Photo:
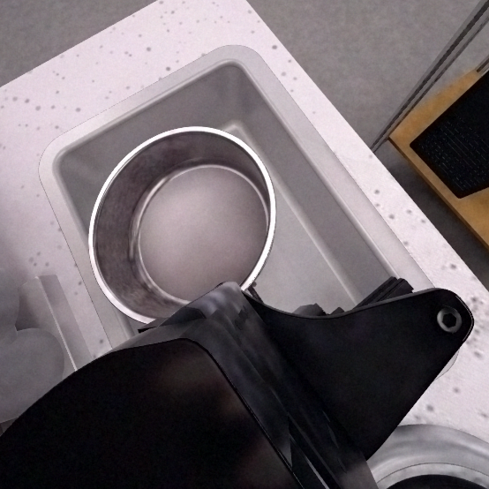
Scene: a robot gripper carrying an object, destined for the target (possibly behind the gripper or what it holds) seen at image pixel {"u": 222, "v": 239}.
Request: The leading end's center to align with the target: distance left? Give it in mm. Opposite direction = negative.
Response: -8.7
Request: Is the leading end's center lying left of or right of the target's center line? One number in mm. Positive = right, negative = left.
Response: -8.7
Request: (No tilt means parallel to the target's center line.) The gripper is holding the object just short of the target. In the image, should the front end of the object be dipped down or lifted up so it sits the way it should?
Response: up
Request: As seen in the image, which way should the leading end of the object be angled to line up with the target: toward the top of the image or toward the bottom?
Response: top
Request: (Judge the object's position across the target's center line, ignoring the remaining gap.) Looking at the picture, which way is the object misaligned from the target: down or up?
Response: Up
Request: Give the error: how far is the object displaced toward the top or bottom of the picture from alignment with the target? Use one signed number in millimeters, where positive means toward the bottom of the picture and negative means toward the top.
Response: -2.2 mm
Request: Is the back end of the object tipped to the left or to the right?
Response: left
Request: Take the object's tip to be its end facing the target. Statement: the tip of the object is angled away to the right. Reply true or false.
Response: true
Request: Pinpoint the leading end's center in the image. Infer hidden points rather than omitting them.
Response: (200, 229)
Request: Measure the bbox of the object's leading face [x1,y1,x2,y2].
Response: [135, 162, 273, 308]
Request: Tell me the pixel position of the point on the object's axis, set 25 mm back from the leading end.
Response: (179, 218)
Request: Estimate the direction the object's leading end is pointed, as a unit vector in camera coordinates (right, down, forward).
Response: [0.26, 0.29, 0.92]
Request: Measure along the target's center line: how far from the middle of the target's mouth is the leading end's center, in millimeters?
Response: Can't tell exactly from nearly end-on: roughly 16 to 35 mm. A look from the side would settle it.
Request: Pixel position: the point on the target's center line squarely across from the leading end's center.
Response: (215, 233)
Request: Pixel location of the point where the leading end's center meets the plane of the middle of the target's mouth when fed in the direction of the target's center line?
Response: (209, 235)
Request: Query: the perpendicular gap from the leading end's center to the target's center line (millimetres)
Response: 9.0 mm
